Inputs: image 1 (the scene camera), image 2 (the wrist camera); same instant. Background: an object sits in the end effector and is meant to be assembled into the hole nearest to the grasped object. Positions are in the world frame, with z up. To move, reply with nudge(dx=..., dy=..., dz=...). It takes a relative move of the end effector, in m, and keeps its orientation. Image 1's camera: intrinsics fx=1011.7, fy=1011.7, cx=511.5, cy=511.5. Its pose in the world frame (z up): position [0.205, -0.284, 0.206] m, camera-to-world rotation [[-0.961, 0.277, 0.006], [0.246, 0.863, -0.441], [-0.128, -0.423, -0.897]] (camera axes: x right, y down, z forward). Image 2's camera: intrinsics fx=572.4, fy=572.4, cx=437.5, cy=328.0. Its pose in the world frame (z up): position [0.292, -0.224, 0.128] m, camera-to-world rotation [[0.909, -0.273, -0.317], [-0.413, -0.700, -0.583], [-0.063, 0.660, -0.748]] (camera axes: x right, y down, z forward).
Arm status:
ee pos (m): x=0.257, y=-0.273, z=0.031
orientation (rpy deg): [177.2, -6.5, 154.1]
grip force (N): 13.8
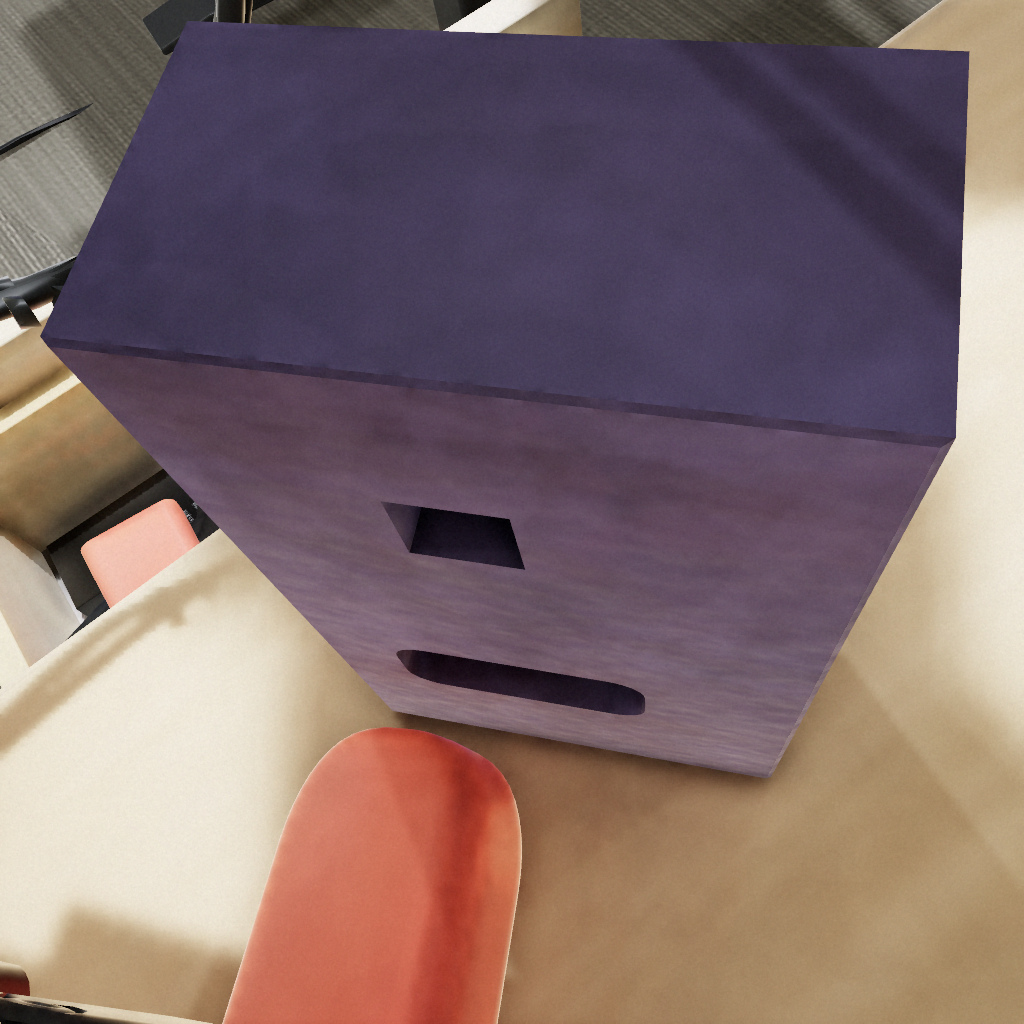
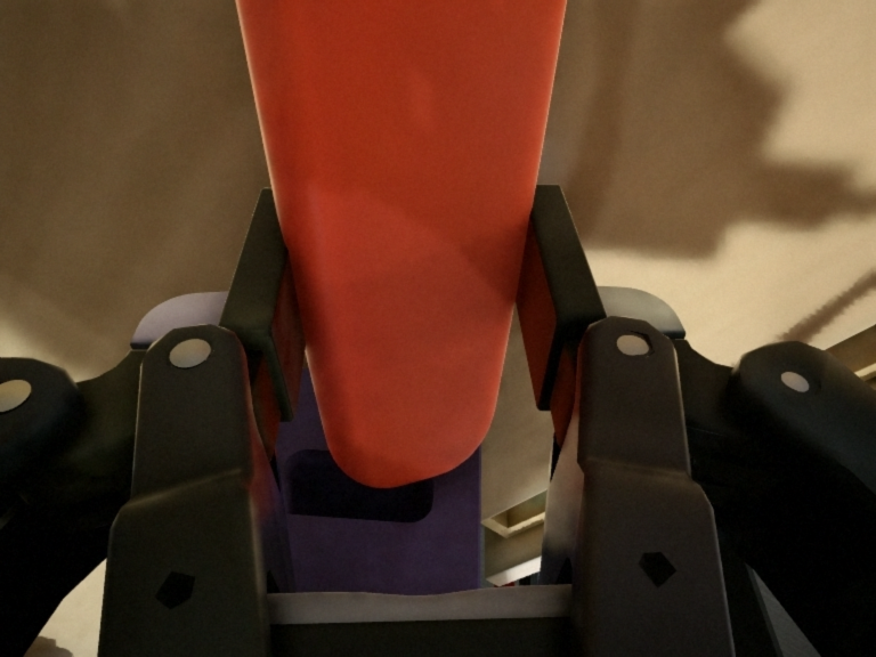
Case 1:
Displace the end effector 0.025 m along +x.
nudge(dx=0.025, dy=0.000, dz=0.000)
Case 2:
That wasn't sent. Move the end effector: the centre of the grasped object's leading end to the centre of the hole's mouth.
nudge(dx=-0.018, dy=-0.004, dz=0.001)
